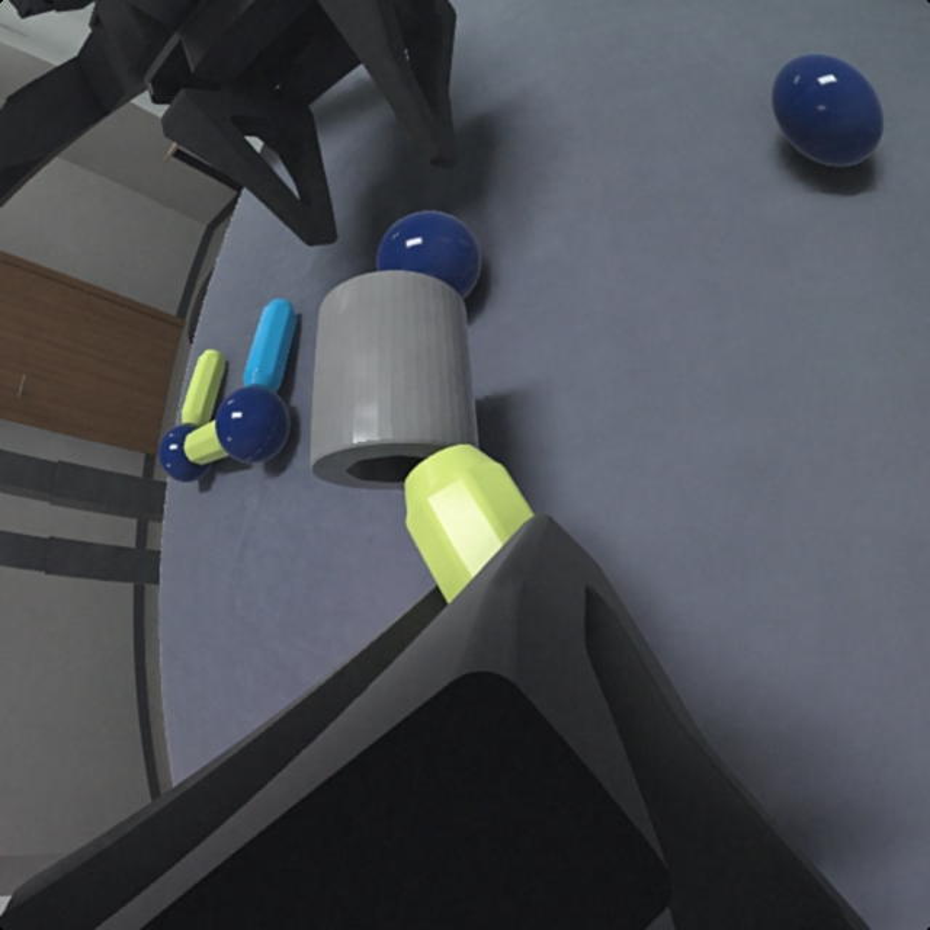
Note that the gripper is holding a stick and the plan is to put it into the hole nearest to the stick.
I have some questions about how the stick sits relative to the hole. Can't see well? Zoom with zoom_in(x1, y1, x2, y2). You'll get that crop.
zoom_in(280, 330, 600, 650)
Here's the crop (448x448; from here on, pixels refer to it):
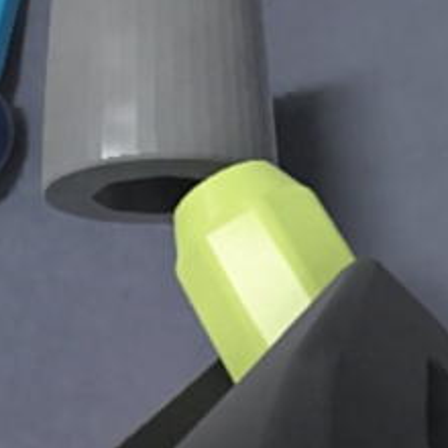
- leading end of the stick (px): (223, 193)
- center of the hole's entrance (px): (160, 196)
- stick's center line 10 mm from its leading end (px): (263, 262)
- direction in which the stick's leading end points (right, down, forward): [-0.48, -0.80, 0.36]
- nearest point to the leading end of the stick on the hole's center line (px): (161, 223)
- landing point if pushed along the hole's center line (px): (221, 163)
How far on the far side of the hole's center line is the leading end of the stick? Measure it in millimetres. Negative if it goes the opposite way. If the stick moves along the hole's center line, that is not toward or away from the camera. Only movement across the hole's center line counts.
-13.7
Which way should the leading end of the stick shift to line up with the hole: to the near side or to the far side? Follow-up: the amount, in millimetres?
13.7 mm to the far side
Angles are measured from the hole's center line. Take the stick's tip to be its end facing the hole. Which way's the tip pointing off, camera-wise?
Away from the camera.
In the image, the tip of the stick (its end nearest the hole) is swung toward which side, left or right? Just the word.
left
